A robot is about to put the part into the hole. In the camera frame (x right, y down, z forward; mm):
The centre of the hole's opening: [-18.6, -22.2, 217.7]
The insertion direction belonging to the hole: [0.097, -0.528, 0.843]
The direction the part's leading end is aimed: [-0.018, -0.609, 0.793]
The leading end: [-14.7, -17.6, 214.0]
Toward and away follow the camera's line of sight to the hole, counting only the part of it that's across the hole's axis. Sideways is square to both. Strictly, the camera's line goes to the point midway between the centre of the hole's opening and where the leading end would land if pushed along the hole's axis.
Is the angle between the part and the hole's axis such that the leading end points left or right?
left
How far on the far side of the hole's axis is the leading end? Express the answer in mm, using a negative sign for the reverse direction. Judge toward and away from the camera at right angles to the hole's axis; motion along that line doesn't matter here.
0
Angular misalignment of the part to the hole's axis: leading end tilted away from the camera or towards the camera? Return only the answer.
towards
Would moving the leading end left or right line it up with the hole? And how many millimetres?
left, 5 mm
